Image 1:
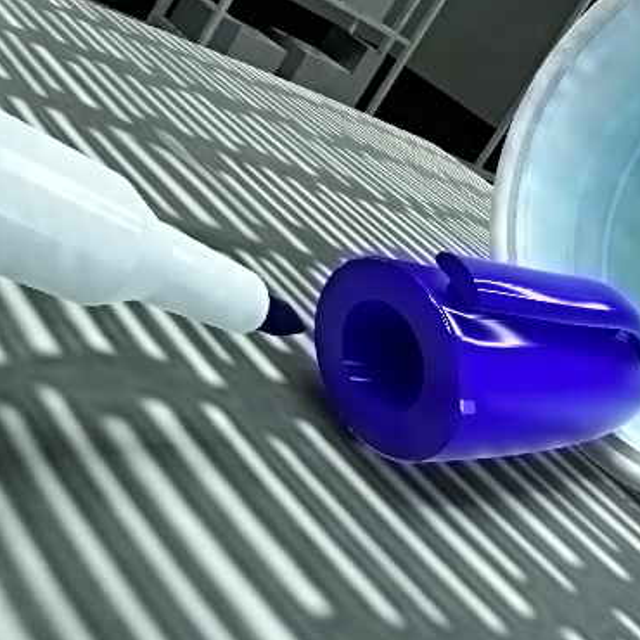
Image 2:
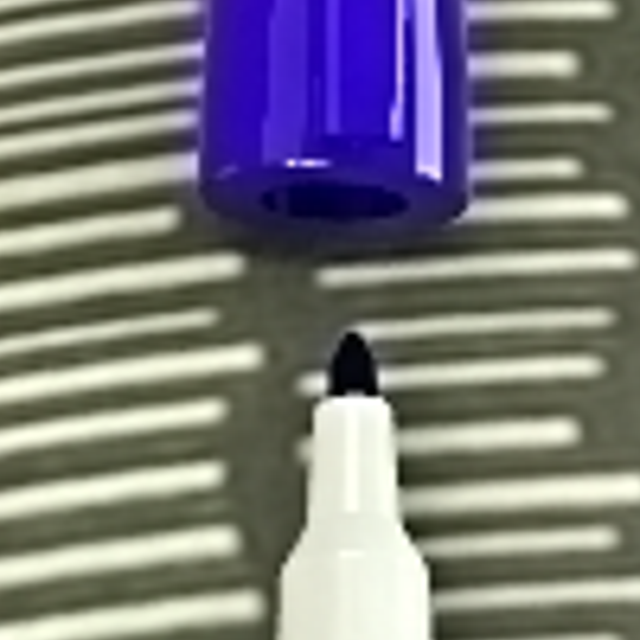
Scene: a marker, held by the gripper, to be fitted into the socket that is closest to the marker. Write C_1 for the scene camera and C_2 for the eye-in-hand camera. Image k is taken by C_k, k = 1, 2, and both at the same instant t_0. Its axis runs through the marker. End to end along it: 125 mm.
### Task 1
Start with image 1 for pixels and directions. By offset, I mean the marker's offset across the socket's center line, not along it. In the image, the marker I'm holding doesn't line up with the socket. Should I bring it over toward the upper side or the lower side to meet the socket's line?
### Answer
lower
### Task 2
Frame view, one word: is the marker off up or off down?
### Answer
up
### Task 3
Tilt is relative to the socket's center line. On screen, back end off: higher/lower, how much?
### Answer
Higher, 11°
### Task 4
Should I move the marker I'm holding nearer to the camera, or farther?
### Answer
I should move it farther.
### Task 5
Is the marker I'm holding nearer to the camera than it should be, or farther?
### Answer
It's nearer than it should be.
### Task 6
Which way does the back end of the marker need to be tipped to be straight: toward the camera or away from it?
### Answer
The back end needs to be tipped away from the camera.
